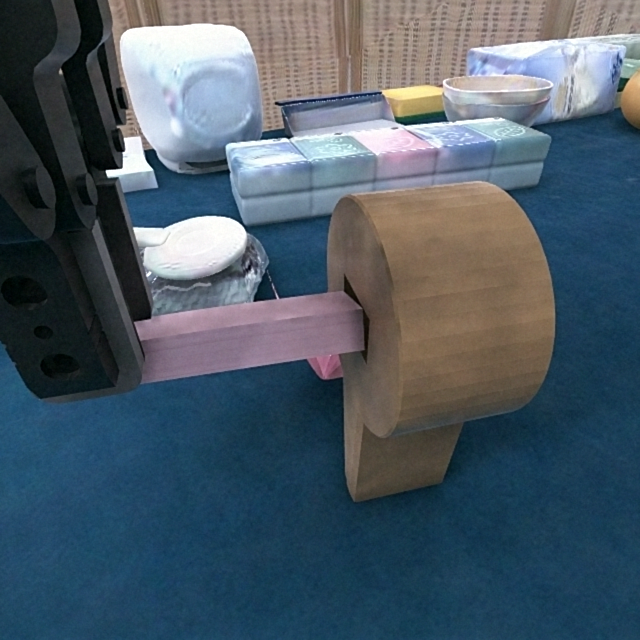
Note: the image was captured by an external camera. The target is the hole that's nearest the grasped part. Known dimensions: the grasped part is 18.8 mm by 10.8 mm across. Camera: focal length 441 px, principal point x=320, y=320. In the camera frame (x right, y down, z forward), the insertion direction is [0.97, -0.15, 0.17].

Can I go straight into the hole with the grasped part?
No. Twist the grasped part 18.8° clockwise, as seen from its tail end. Then guide it straight in.
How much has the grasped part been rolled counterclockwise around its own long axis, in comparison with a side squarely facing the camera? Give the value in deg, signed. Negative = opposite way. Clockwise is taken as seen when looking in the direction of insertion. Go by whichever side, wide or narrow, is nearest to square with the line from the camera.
-19.0
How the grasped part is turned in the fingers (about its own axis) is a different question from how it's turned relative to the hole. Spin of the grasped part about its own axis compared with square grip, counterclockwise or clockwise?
counterclockwise
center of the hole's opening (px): x=355, y=317
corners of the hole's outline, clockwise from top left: x=344, y=273, x=369, y=320, x=366, y=365, x=343, y=315
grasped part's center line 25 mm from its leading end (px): x=259, y=331
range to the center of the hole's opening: 11.8 cm
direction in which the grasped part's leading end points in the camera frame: [0.98, -0.13, 0.17]
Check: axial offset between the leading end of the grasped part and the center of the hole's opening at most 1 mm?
yes
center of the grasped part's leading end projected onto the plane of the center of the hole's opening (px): x=354, y=318
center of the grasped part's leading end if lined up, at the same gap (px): x=353, y=317
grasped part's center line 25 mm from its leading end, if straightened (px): x=259, y=332
